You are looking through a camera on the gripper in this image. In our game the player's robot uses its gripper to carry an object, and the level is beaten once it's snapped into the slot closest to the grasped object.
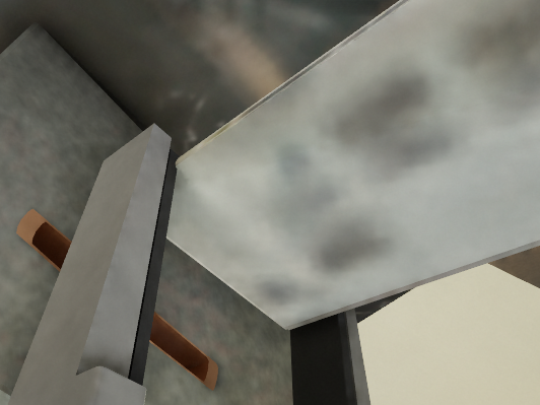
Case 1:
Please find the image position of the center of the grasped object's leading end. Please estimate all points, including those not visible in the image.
(212, 269)

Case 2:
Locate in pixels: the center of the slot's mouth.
(130, 309)

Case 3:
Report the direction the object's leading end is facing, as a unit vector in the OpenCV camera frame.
[-0.72, 0.40, 0.57]

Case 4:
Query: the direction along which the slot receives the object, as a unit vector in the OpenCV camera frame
[-0.77, 0.42, 0.48]

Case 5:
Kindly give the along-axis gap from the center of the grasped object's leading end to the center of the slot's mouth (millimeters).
20.8

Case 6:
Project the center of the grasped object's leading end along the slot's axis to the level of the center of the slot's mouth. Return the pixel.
(142, 304)

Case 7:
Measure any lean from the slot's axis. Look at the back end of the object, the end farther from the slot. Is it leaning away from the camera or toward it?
Toward it

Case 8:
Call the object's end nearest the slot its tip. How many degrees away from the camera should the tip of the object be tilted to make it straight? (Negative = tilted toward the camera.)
-6°

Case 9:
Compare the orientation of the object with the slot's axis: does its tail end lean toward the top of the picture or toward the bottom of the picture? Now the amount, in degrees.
0 degrees

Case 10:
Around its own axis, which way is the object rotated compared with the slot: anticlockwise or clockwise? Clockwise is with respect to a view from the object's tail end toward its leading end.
Anticlockwise

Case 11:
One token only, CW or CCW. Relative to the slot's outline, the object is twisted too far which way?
CCW

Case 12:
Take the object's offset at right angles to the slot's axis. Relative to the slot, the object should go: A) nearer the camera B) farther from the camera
A

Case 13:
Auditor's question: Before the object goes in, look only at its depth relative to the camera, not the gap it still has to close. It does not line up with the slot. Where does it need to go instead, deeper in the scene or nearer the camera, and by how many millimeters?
Nearer the camera, 4.2 mm

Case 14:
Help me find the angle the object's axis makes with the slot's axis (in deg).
6
